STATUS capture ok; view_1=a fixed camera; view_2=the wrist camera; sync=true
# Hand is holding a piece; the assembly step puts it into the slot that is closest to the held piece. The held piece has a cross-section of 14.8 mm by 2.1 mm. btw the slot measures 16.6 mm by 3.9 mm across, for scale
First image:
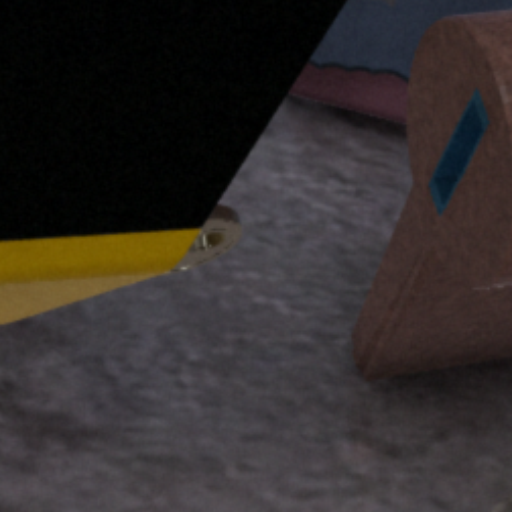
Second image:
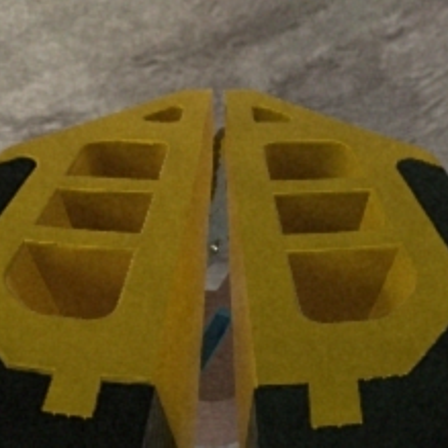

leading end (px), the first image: (240, 223)
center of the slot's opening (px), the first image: (457, 154)
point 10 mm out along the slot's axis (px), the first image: (374, 165)
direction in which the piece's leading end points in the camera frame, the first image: [0.94, -0.27, 0.18]
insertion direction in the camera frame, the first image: [0.90, -0.15, 0.41]
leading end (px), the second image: (208, 263)
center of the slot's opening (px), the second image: (208, 343)
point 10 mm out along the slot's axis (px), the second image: (207, 322)
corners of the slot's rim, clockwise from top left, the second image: (216, 312), (232, 318), (199, 374), (183, 367)
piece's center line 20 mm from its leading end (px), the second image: (218, 182)
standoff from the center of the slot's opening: 25.0 mm
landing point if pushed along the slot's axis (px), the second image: (210, 322)
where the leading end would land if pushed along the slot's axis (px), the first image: (450, 194)

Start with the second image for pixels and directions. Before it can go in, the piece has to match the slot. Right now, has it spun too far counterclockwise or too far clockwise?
clockwise

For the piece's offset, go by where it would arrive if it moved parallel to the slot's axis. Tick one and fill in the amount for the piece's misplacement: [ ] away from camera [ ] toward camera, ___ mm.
Away from camera, 5.7 mm

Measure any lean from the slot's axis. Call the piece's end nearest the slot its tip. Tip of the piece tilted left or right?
Left

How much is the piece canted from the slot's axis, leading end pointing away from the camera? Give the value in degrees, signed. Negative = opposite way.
-14

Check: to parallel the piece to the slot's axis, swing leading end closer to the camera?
no
